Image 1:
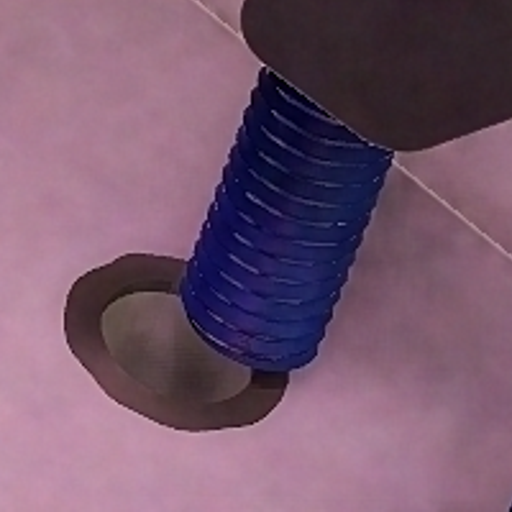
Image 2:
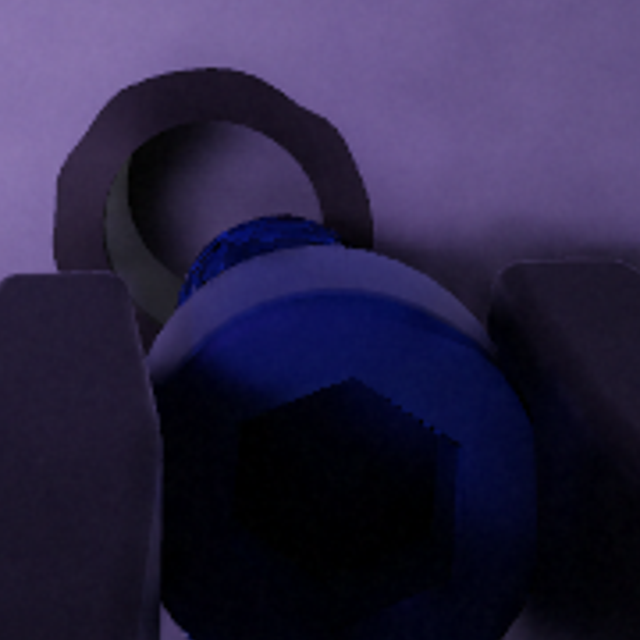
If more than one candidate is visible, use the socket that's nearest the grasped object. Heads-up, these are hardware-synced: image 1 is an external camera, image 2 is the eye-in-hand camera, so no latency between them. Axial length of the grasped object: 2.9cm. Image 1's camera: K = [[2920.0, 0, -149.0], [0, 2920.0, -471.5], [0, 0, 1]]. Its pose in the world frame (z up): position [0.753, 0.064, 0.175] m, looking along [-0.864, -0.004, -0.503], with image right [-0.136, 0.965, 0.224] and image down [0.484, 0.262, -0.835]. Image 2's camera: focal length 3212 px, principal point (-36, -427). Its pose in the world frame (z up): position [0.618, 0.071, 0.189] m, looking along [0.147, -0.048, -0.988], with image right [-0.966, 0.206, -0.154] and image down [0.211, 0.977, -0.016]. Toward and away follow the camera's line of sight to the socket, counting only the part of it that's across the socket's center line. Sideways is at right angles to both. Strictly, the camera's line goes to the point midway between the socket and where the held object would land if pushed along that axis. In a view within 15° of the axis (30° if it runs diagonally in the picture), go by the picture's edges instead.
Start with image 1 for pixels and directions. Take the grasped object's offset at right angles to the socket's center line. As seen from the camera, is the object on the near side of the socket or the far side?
far

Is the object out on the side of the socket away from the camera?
Yes

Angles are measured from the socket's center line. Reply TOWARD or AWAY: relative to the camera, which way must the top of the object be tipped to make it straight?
TOWARD

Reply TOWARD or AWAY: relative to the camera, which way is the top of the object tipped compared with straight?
AWAY

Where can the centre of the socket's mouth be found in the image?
(178, 340)

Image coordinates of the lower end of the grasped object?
(247, 321)

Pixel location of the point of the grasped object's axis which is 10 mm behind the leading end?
(302, 179)

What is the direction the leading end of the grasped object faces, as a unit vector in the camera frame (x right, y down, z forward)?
[-0.24, 0.88, 0.40]

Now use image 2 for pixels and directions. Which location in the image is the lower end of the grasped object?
(280, 317)

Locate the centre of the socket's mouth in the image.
(212, 231)

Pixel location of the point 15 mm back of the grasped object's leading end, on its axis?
(303, 404)

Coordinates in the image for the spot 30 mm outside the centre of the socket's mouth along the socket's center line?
(135, 415)

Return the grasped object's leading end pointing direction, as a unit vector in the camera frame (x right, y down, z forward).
[0.05, 0.03, 1.00]

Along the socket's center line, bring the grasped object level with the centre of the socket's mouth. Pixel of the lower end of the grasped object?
(281, 313)

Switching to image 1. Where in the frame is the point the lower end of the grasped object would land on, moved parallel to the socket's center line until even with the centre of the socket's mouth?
(243, 331)

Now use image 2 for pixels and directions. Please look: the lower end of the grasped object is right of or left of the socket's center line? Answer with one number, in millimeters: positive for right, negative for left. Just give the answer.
2.7

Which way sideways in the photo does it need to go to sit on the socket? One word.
left

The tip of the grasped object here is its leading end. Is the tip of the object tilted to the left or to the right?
The tip is tilted to the left.

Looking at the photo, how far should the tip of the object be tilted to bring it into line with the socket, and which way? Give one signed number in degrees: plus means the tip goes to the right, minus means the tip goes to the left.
6°
